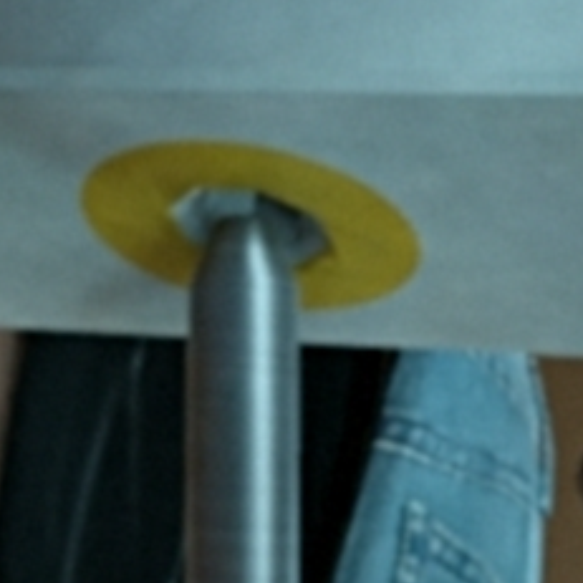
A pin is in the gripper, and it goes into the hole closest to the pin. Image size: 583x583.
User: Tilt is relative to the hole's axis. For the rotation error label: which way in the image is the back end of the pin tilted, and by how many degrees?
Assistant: Right, 10°

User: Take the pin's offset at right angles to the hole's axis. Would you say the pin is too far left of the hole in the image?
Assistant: Yes

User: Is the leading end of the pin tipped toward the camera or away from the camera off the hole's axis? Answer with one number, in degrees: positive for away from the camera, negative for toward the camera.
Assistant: -15

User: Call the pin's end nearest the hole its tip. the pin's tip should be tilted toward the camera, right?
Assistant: no

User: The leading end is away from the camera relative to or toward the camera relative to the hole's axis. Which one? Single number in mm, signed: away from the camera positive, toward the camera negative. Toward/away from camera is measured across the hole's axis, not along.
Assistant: -5

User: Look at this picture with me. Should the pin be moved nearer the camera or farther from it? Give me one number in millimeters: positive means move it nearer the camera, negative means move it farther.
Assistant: -5 mm

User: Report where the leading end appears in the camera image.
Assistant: (244, 218)

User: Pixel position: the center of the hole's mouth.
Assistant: (250, 231)

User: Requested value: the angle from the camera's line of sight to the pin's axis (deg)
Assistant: 79°

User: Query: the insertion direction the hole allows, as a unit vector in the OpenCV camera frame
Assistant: [0.16, -0.93, 0.32]

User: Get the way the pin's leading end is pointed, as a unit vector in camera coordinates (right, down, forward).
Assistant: [0.00, -1.00, 0.05]

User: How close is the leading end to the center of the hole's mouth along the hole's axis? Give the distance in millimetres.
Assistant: 1 mm

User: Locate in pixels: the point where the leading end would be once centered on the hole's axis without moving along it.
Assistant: (247, 247)

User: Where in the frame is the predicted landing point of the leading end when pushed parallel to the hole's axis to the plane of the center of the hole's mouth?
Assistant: (247, 202)

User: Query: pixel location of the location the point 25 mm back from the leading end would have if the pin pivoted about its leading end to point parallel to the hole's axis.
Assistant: (181, 544)
